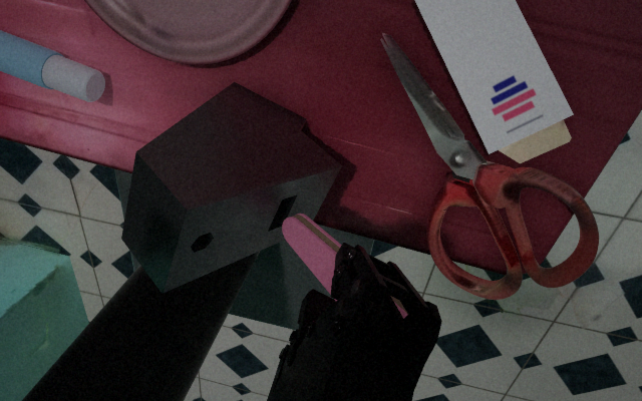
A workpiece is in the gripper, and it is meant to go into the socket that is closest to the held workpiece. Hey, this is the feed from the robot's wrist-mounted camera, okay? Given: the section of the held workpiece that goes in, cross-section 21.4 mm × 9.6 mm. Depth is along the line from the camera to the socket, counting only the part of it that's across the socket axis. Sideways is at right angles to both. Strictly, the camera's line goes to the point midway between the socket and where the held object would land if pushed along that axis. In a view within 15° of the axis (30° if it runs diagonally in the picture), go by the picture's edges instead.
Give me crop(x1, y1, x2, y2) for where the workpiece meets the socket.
crop(230, 150, 340, 260)
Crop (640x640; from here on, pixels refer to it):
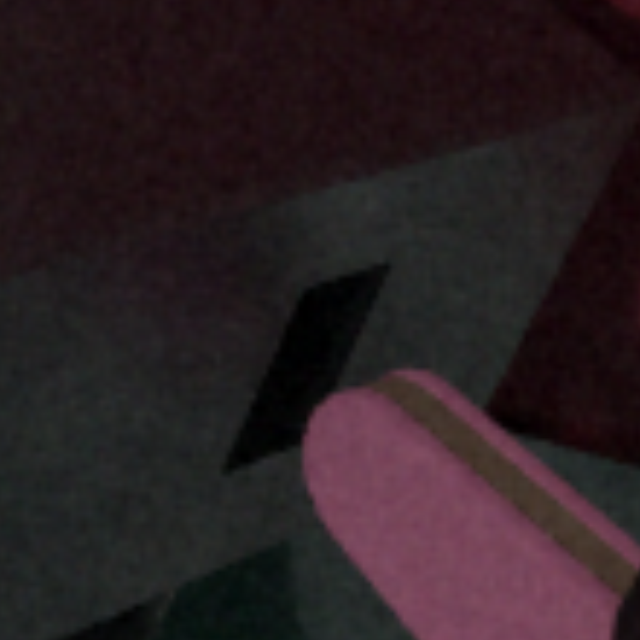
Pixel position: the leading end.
(341, 408)
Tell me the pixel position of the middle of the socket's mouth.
(306, 368)
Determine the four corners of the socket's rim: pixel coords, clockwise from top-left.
(304, 288), (395, 259), (308, 441), (219, 476)
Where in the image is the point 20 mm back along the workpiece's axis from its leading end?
(477, 551)
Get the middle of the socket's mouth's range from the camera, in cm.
22.1 cm
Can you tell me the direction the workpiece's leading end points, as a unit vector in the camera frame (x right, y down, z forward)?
[-0.65, -0.62, 0.43]
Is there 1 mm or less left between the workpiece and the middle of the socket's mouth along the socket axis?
No
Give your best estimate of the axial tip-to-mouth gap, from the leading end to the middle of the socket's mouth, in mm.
5.9
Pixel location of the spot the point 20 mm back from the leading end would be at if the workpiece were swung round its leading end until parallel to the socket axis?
(483, 551)
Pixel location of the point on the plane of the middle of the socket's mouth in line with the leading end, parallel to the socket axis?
(301, 368)
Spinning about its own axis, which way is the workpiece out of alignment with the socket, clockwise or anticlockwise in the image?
It's out anticlockwise.
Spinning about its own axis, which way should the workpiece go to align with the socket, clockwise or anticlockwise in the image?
It should go clockwise.
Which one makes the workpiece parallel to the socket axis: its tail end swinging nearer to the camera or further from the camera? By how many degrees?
4 degrees further
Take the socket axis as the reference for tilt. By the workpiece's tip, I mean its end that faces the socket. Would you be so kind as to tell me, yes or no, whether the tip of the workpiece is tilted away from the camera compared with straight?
Yes
